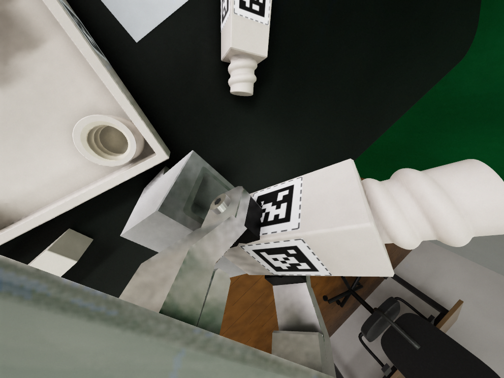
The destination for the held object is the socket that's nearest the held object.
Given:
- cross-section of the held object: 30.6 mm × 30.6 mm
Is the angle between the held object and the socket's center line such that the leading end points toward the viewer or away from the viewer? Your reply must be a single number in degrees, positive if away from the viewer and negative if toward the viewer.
7

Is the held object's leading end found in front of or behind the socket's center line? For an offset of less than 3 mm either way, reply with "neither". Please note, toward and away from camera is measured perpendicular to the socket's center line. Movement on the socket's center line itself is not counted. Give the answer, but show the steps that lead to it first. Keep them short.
Leading end at (240, 235), socket at (218, 203)
Gap along the axis ≈ 10.5 mm
Pushed straight in, it lands at (226, 241)
Its miss has a component of 7.8 px toward the viewer
Scale that way ≈ 1.09 px/mm
Offset = 7.8 / 1.09 = 7.2 mm
Answer: in front

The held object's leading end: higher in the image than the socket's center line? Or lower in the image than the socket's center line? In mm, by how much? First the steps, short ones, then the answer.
Leading end at (240, 235), socket at (218, 203)
Gap along the axis ≈ 10.5 mm
Pushed straight in, it lands at (226, 241)
Its miss has a component of 37.3 px toward the bottom of the picture
Scale that way ≈ 1.63 px/mm
Offset = 37.3 / 1.63 = 22.9 mm
Answer: lower, 22.9 mm

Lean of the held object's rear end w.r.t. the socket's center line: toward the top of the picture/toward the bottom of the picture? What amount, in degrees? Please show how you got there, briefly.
Leading end at (240, 235)
50 mm back along its center line: (334, 220)
If it were straight, that would be at (329, 201)
The difference has a component of 16.5 px toward the bottom of the picture
At about 2.53 px/mm, that's 16.5 / 2.53 = 6.5 mm
Its rear end leans asin(6.5 / 50) = 7° that way, so its leading end points toward the top of the picture
Answer: down, 7°

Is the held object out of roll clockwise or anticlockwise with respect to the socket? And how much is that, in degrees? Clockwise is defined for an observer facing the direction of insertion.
clockwise, 6°

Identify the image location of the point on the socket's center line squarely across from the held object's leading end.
(230, 197)
